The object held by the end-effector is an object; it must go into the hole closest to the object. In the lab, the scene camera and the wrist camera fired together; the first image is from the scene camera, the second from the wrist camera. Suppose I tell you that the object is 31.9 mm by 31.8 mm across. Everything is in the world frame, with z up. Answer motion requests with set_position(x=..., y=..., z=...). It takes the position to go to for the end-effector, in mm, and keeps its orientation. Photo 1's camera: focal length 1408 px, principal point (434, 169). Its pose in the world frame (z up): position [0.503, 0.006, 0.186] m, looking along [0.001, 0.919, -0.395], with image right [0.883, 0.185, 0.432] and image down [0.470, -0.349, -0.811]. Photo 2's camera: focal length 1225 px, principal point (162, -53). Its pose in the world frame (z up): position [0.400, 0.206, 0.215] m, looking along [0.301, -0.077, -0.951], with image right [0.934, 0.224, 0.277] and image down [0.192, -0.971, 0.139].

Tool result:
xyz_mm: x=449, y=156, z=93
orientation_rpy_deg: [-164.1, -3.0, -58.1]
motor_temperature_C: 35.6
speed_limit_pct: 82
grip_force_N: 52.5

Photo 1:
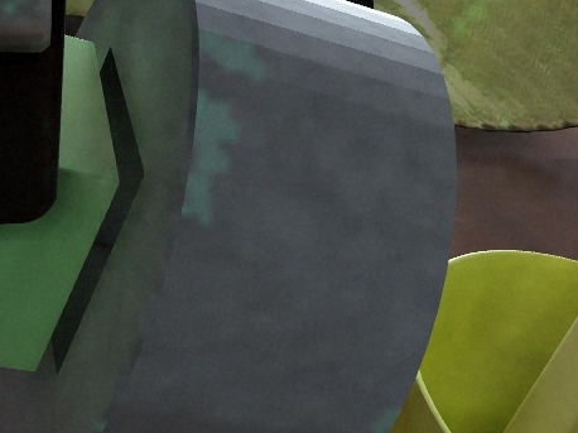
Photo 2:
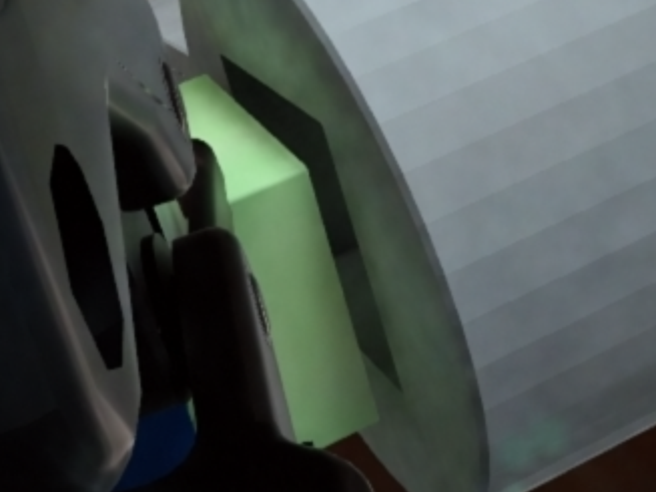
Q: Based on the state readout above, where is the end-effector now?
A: x=449, y=156, z=93

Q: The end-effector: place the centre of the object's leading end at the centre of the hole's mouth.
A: set_position(x=451, y=159, z=92)

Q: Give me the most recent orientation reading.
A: [-164.1, -3.0, -58.1]
